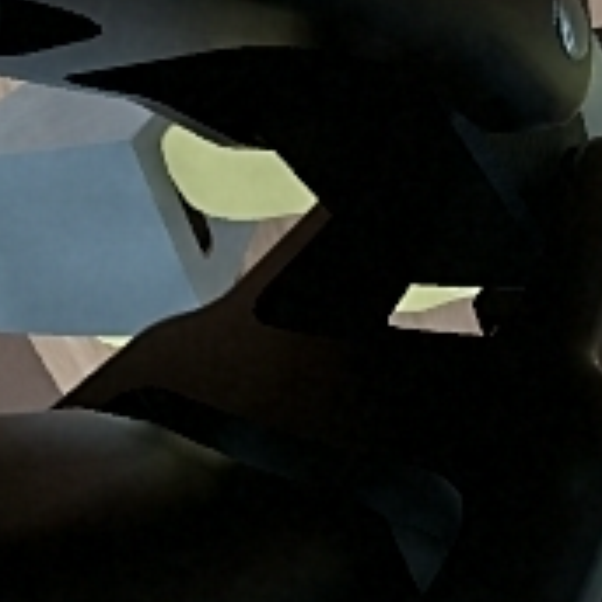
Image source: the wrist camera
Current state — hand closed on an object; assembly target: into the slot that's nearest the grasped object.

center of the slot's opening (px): (187, 196)
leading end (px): (173, 173)
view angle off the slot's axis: 64°
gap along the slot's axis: 1.7 mm
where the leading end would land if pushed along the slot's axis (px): (165, 174)
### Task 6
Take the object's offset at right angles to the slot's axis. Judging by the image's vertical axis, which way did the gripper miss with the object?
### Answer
Up
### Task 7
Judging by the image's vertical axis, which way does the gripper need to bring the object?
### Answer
Down
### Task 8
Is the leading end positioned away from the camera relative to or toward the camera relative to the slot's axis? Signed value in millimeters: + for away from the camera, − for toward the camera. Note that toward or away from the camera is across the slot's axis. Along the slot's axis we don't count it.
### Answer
-8.3
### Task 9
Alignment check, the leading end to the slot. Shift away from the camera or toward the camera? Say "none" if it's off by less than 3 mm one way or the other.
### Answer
away
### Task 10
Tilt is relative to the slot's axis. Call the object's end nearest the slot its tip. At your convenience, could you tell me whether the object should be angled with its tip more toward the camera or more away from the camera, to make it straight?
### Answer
Toward
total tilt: 16°
